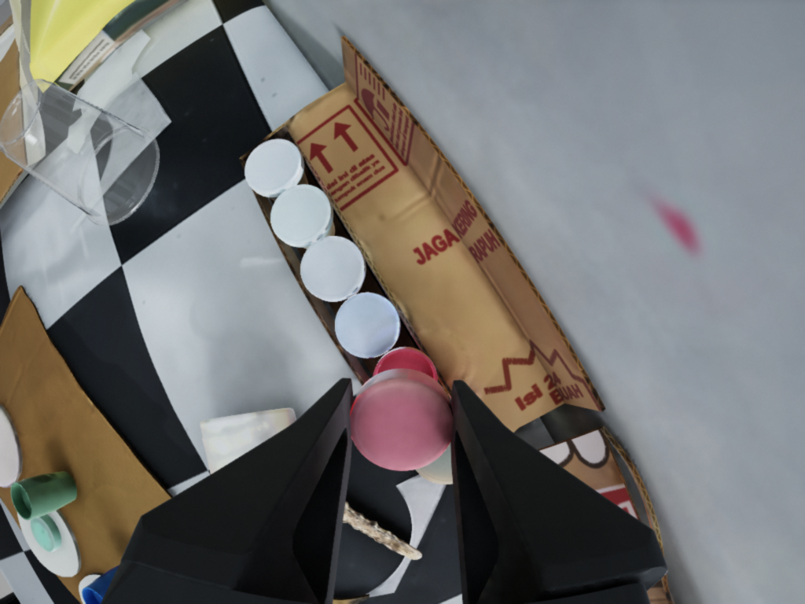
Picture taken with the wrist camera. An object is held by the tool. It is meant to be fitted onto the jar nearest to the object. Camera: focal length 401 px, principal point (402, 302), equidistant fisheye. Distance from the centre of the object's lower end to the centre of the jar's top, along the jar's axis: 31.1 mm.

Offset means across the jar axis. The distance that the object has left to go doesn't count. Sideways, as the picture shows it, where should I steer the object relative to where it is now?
Further right
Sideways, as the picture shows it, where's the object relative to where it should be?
Too far left
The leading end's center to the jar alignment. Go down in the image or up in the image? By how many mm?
Up, 7.4 mm
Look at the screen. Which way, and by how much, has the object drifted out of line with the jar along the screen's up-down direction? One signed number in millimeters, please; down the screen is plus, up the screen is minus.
+7.4 mm
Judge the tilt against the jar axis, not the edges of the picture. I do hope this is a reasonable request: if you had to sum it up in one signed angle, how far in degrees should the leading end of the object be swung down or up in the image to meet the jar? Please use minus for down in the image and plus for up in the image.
-14°
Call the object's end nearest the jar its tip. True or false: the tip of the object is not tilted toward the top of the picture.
False
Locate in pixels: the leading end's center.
(402, 414)
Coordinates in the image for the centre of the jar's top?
(405, 381)
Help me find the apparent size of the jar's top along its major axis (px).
66 px
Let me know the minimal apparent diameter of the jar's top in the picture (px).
64 px
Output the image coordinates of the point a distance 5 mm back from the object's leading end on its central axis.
(401, 421)
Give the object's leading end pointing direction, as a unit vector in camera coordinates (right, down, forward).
[0.02, -0.15, 0.99]
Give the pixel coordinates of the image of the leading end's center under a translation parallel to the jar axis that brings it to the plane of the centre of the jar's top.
(403, 400)
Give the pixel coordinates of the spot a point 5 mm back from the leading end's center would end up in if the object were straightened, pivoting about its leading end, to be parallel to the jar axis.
(401, 417)
